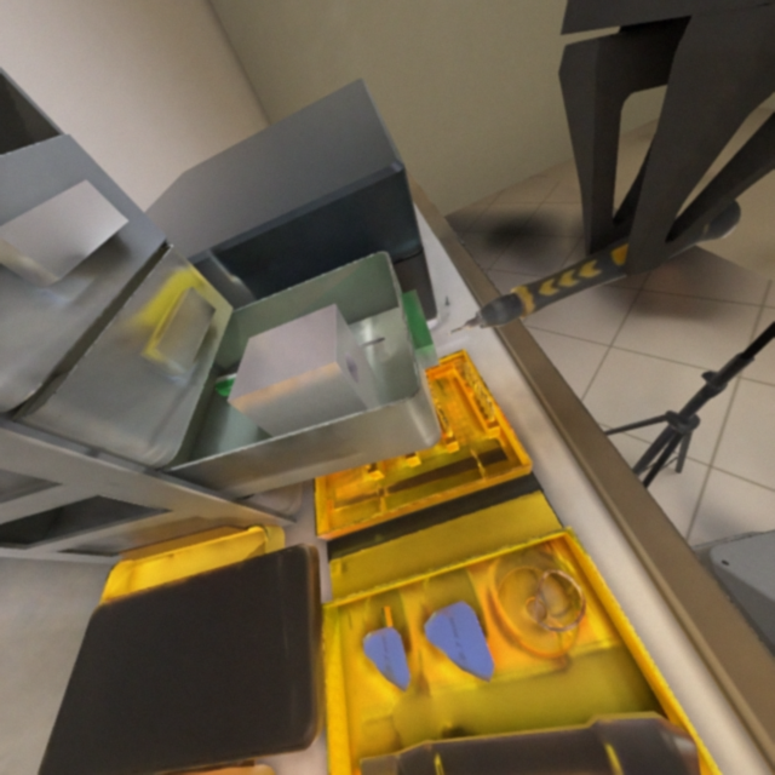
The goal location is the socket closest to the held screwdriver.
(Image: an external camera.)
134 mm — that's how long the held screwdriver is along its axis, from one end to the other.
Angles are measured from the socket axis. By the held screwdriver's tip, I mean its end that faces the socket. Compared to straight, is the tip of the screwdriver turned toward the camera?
Yes
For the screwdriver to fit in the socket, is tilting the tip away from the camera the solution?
Yes
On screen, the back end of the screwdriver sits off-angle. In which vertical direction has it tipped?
Up
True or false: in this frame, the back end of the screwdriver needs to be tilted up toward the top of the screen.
False
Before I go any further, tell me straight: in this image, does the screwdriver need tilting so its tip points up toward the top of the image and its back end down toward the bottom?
Yes
